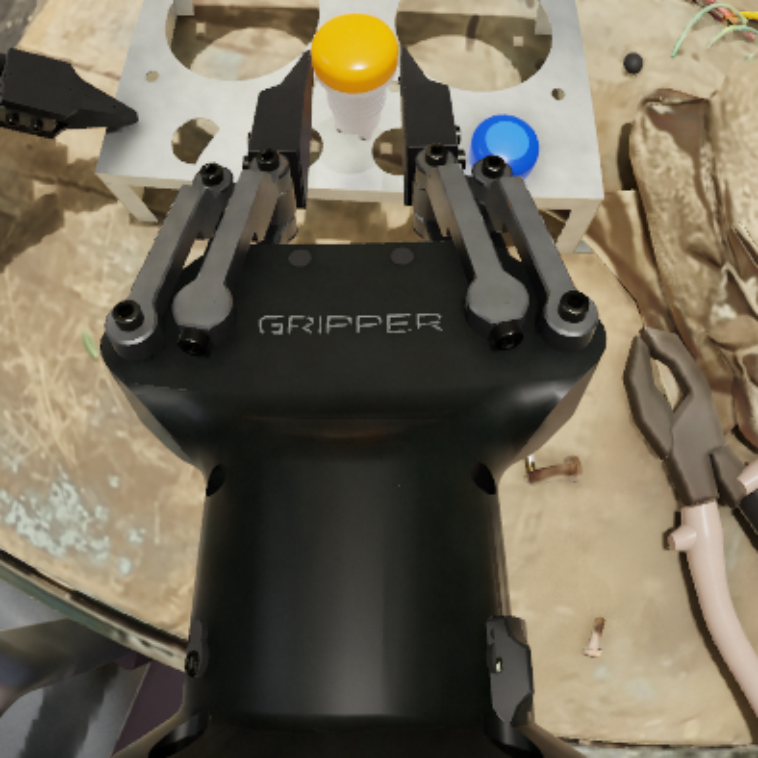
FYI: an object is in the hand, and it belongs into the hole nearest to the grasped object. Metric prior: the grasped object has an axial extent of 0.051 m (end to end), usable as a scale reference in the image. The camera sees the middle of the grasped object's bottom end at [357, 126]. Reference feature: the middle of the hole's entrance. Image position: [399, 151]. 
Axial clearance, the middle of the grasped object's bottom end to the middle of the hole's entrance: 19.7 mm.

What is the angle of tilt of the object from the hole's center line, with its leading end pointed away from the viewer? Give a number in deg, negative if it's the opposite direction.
-2
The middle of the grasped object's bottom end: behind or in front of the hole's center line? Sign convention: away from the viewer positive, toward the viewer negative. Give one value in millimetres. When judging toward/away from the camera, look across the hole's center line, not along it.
-1
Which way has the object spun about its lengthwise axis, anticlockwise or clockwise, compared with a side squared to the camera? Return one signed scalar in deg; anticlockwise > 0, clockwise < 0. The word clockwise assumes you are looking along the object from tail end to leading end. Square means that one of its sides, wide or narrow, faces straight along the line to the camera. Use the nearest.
-24
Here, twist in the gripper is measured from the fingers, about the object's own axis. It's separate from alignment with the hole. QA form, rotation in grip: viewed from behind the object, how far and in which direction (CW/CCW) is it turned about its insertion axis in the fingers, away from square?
23° CW
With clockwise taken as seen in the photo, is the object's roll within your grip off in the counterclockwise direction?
No
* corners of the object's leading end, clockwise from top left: [346, 108], [380, 120], [369, 144], [334, 133]
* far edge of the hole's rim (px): [399, 127]
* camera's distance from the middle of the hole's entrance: 26.1 cm
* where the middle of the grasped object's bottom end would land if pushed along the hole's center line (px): [358, 151]
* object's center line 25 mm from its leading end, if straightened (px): [356, 89]
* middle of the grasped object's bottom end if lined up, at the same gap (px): [401, 126]
